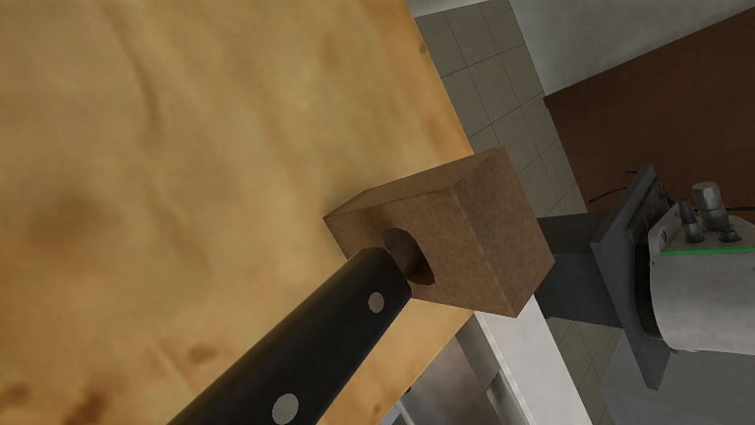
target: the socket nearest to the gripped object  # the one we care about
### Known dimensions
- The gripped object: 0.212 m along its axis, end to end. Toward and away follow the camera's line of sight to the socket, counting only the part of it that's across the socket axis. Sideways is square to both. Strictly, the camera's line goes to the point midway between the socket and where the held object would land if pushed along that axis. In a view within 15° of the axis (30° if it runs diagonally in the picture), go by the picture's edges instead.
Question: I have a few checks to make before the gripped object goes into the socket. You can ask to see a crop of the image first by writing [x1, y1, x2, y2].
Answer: [170, 120, 470, 420]
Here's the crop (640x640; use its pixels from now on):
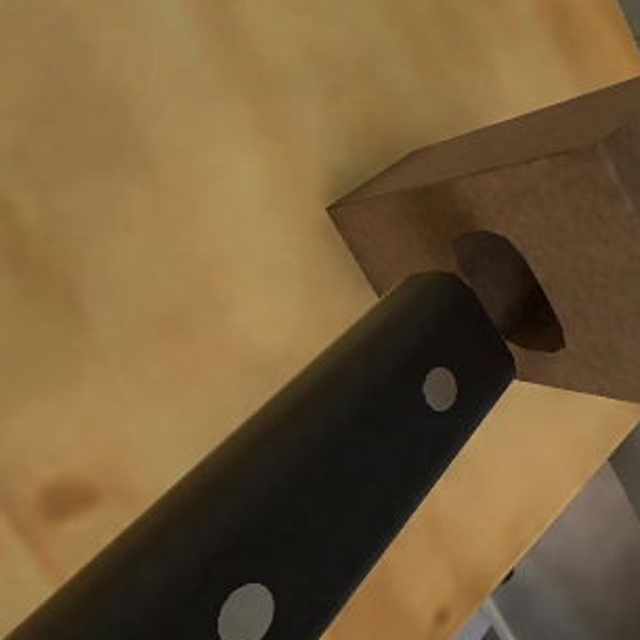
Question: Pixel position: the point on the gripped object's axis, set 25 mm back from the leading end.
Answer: (373, 420)
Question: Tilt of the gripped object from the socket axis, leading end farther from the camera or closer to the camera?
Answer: farther
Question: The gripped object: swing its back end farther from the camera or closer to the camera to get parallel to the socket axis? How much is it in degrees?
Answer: 12 deg farther
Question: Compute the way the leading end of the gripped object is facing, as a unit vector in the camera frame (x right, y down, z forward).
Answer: [0.55, -0.47, 0.69]
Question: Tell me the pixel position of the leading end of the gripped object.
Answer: (456, 327)
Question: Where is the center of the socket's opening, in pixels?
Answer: (506, 292)
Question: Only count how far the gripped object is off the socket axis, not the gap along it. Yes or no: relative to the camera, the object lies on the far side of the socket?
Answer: Yes
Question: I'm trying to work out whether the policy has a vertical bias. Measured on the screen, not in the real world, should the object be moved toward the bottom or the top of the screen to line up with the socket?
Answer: Bottom
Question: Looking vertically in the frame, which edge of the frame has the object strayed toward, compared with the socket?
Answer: The top edge
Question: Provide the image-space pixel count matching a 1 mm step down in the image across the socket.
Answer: 5.2
